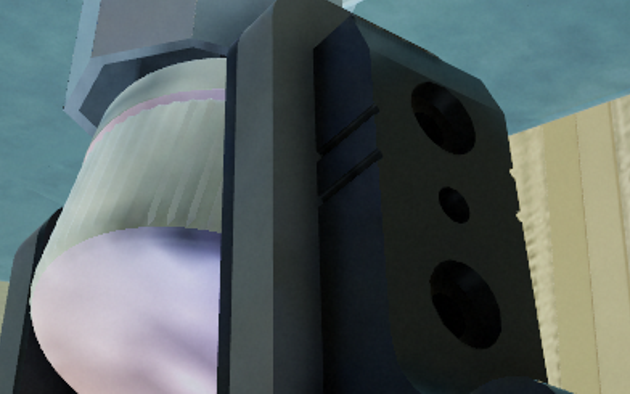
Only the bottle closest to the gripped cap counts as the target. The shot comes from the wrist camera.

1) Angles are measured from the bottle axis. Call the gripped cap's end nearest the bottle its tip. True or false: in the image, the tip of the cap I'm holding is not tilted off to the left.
True
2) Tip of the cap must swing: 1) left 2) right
1
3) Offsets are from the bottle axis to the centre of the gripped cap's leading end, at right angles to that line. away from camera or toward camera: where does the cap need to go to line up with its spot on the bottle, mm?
toward camera, 0.6 mm
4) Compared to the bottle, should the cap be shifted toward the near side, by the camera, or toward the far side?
Toward the near side, 0.6 mm.
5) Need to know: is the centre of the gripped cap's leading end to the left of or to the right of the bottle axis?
right
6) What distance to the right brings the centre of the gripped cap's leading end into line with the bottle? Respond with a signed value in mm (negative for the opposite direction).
-6.1
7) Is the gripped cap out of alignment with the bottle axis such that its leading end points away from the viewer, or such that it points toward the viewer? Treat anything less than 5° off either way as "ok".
away
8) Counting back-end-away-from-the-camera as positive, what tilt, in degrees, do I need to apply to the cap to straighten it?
15.1 degrees
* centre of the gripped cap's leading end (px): (257, 184)
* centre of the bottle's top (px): (201, 115)
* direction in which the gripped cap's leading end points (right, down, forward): [0.14, -0.61, 0.78]
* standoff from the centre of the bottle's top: 6.8 mm
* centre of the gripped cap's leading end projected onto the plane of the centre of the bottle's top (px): (262, 123)
